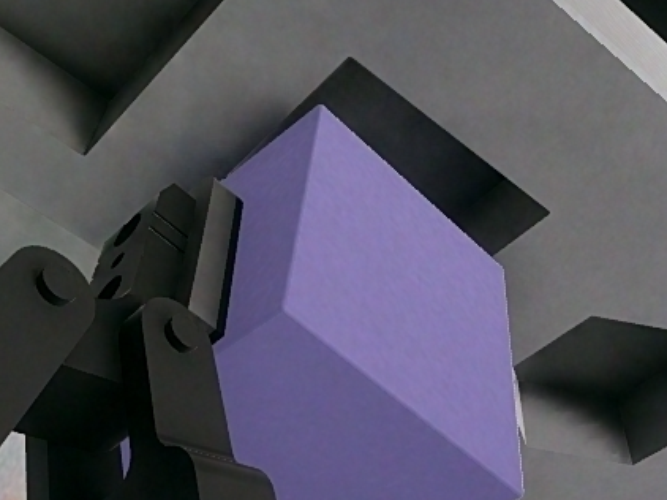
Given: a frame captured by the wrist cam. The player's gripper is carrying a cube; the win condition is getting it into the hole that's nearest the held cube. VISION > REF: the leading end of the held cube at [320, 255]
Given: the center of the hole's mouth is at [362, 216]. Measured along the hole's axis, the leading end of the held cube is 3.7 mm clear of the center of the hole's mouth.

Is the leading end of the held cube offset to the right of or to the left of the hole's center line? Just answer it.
Left
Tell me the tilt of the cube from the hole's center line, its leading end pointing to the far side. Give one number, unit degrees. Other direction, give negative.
0
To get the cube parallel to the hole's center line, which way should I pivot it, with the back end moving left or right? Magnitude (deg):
Right, 2 degrees
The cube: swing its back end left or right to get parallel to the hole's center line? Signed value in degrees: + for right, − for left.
+2
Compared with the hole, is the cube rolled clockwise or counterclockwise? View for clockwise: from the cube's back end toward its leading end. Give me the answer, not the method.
Clockwise
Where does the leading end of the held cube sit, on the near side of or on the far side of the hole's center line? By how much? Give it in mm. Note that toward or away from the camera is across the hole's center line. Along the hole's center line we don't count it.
Far side, 7 mm
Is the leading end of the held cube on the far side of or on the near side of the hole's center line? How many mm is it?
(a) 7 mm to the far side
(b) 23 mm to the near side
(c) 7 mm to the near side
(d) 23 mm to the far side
a
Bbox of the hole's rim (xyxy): [180, 55, 551, 345]
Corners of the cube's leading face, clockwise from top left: [143, 242], [320, 101], [504, 268], [320, 378]
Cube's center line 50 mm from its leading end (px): [288, 476]
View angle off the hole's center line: 40 degrees
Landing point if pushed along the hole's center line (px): [321, 242]
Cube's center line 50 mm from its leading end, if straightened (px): [299, 478]
